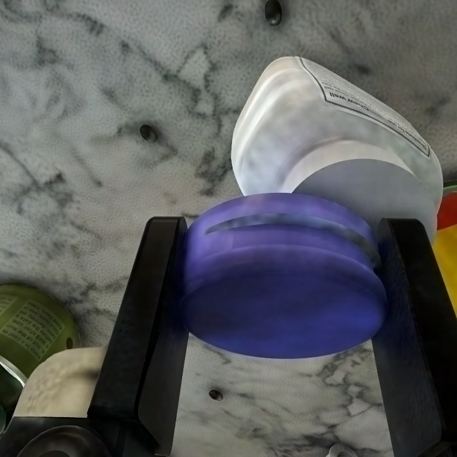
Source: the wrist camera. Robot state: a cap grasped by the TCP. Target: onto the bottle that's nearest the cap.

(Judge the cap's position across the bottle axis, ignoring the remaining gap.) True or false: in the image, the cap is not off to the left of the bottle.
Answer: False
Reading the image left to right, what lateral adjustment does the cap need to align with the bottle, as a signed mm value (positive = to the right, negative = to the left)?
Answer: +16.9 mm
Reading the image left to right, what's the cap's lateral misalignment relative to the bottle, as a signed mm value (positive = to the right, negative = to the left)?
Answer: -16.9 mm
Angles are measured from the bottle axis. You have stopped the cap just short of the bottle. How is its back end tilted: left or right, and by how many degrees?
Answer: Left, 3°
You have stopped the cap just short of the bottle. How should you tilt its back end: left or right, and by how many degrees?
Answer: Right, 3°
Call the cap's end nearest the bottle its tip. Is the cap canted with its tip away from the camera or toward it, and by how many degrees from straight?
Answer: Tip toward the camera, 26°
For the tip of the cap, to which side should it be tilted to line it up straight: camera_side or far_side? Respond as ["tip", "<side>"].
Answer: ["tip", "far_side"]
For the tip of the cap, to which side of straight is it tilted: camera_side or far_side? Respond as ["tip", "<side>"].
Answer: ["tip", "camera_side"]
